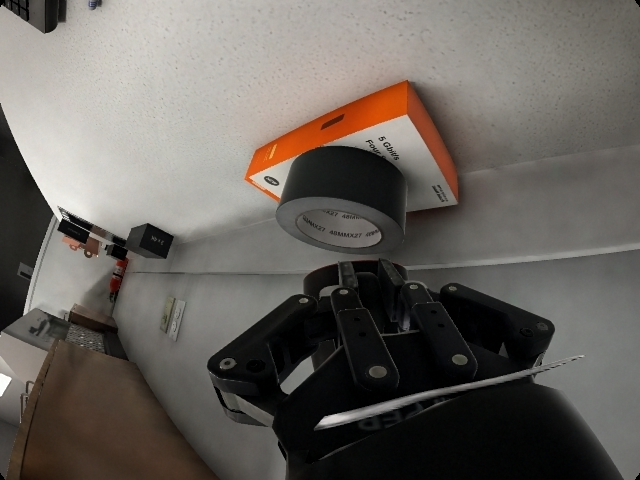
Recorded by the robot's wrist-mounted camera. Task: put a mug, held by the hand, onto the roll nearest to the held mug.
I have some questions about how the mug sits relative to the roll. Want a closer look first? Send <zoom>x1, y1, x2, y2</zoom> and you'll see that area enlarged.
<zoom>190, 30, 550, 390</zoom>
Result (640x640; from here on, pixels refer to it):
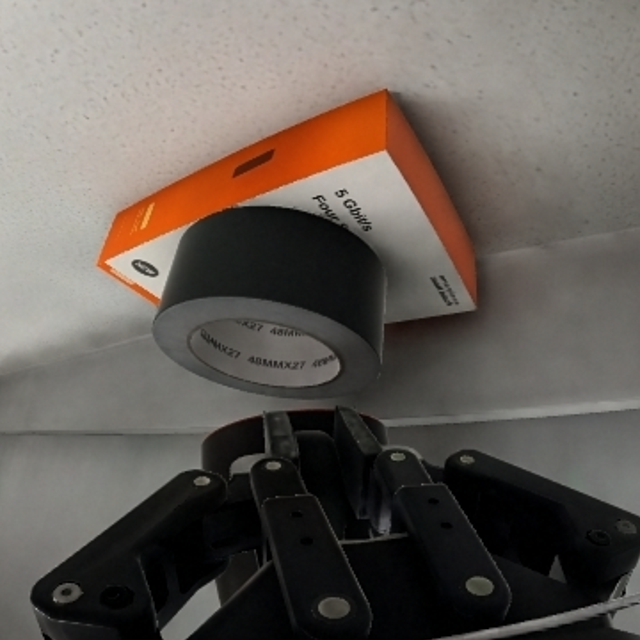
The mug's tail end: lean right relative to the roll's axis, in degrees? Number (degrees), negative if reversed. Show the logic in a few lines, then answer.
Leading end at (294, 443)
10 mm back along its center line: (296, 463)
If it were straight, that would be at (290, 463)
The difference has a component of 5.1 px right
At about 2.13 px/mm, that's 5.1 / 2.13 = 2.4 mm
Its tail end leans asin(2.4 / 10) = 14° that way, so its leading end points left
Final answer: 14
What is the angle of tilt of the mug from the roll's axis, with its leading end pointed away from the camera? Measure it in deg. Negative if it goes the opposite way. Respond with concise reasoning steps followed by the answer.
If it were straight, the mug would be seen about 76° from end-on
It's seen about 72° from end-on
Its tail end leans 76 - 72 = 4° toward the camera, so its leading end points away from the camera
Final answer: 4
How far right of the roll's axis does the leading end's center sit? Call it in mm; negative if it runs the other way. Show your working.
Leading end at (294, 443), roll at (264, 358)
Gap along the axis ≈ 40.6 mm
Pushed straight on, it lands at (307, 365)
Its miss has a component of 43.1 px right
Scale that way ≈ 1.99 px/mm
Offset = 43.1 / 1.99 = 21.7 mm
Final answer: 21.7
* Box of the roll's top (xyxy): [152, 296, 381, 399]
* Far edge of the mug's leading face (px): (287, 467)
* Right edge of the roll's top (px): (378, 378)
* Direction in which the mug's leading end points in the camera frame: [-0.04, -0.90, 0.44]
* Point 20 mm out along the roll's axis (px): (257, 395)
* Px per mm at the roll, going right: 2.0
